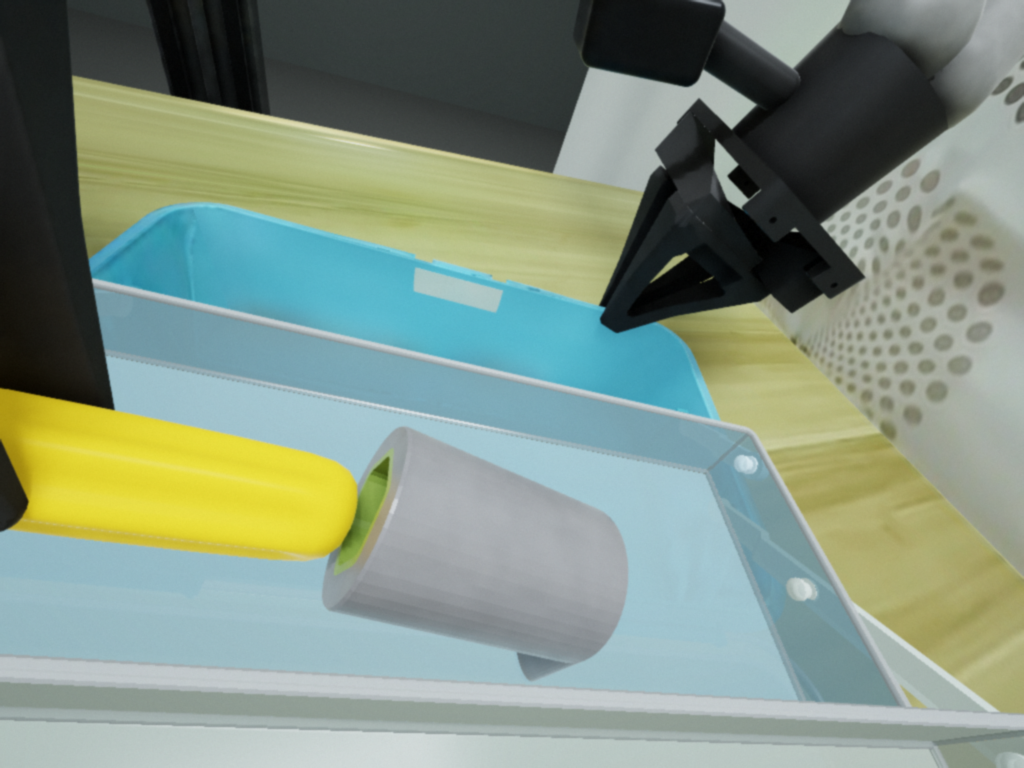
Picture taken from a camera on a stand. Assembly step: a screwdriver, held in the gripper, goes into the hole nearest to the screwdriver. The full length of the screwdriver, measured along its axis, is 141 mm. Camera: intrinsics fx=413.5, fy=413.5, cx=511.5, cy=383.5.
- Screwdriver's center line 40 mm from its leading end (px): x=66, y=467
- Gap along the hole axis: 0.8 mm
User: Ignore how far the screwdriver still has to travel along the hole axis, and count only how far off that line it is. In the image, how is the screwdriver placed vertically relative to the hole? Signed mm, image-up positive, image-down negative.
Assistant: -1.6 mm
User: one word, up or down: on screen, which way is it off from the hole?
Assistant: down
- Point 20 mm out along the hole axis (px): x=244, y=469
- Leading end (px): x=351, y=514
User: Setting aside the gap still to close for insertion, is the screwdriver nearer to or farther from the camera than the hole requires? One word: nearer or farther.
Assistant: farther
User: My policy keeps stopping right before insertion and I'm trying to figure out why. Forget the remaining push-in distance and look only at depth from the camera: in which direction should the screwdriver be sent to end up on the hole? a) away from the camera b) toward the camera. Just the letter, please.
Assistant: b
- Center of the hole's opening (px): x=364, y=508
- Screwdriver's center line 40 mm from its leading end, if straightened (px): x=86, y=430
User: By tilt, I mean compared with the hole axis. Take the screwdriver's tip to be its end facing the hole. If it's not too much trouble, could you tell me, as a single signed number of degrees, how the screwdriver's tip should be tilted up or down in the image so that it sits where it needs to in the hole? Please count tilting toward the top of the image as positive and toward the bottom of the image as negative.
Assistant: -8.0°
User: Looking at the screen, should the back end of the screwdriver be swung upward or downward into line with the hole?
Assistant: upward
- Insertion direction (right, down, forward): [0.81, 0.43, 0.40]
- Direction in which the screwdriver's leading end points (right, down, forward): [0.85, 0.30, 0.43]
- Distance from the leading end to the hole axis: 4.6 mm
